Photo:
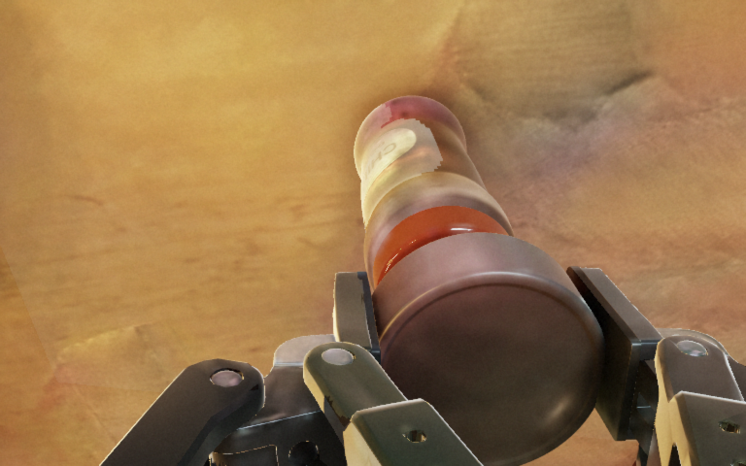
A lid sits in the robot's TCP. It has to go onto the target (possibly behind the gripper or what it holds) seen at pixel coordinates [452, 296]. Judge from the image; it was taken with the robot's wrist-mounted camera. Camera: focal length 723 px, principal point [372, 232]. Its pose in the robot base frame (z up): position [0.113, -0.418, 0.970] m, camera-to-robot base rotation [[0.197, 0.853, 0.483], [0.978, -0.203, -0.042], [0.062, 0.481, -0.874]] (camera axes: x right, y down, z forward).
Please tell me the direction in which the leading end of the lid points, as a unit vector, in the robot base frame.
[0.07, -0.02, -1.00]
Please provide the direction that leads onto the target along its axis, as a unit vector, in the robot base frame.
[0.00, 0.00, -1.00]
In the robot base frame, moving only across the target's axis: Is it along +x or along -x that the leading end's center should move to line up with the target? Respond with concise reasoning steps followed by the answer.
Move right ≈ -1.8 mm, along [-0.09, 1.00, 0.00]
Move farther from the camera ≈ 9.2 mm, along [1.00, 0.09, 0.00]
x: -1.8 × -0.09 + 9.2 × 1.0 = 9.4 mm
So: +x
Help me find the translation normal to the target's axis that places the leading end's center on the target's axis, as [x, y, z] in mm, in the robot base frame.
[9.4, -1.0, 0.0]
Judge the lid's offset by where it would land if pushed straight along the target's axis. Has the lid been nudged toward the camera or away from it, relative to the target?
Toward it
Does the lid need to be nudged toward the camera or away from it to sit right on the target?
Away from it
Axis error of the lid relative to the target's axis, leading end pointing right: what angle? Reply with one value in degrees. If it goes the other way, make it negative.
-2
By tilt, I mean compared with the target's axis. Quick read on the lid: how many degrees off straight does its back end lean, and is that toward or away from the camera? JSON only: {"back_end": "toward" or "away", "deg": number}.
{"back_end": "toward", "deg": 4}
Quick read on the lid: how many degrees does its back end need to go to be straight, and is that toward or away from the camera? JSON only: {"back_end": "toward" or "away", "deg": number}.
{"back_end": "away", "deg": 4}
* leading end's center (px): [470, 331]
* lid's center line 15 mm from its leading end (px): [484, 370]
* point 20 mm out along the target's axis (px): [465, 342]
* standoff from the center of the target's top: 27.8 mm
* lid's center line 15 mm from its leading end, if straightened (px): [483, 374]
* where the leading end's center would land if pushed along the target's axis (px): [451, 266]
